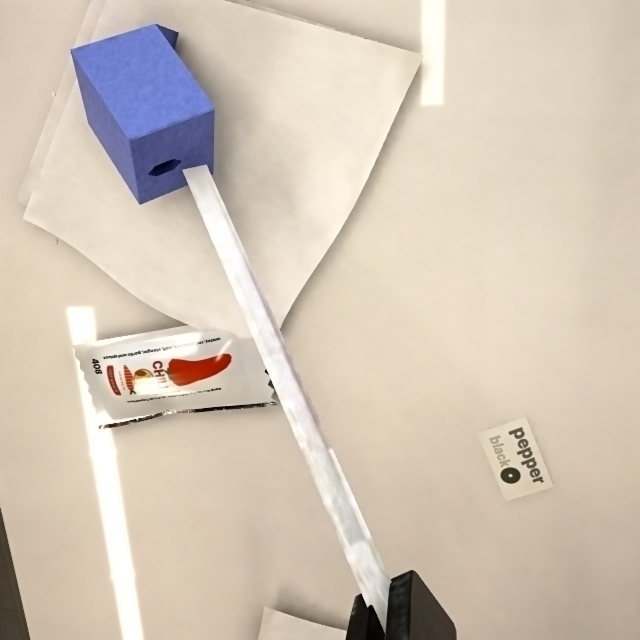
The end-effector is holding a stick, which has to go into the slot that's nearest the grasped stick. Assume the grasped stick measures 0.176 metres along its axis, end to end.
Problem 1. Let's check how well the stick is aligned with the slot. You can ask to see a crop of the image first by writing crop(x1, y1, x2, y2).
crop(130, 110, 270, 250)
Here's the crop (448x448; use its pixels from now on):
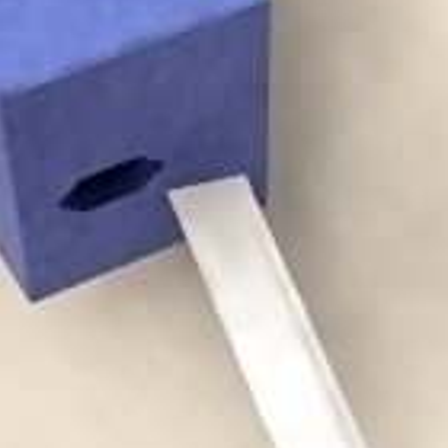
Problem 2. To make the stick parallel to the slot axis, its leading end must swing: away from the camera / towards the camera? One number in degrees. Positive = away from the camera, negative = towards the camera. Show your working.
If it were straight, the stick would be seen about 57° from end-on
It's seen about 52° from end-on
Its back end leans 57 - 52 = 5° towards the camera, so its leading end points away from the camera
Answer: -5
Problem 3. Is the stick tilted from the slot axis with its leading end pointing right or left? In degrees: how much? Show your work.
Leading end at (206, 183)
20 mm back along its center line: (270, 330)
If it were straight, that would be at (301, 323)
The difference has a component of 29.9 px left
At about 9.66 px/mm, that's 29.9 / 9.66 = 3.1 mm
Its back end leans asin(3.1 / 20) = 9° that way, so its leading end points right
Answer: 9° right
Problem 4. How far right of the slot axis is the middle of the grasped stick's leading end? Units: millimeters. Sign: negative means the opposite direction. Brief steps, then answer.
Leading end at (206, 183), slot at (112, 184)
Gap along the axis ≈ 5.8 mm
Pushed straight in, it lands at (179, 144)
Its miss has a component of 78.8 px right
Scale that way ≈ 9.34 px/mm
Offset = 78.8 / 9.34 = 8.4 mm
Answer: 8.4
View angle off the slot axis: 56°
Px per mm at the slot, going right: 9.4
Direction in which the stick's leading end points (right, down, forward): [-0.40, -0.84, 0.36]
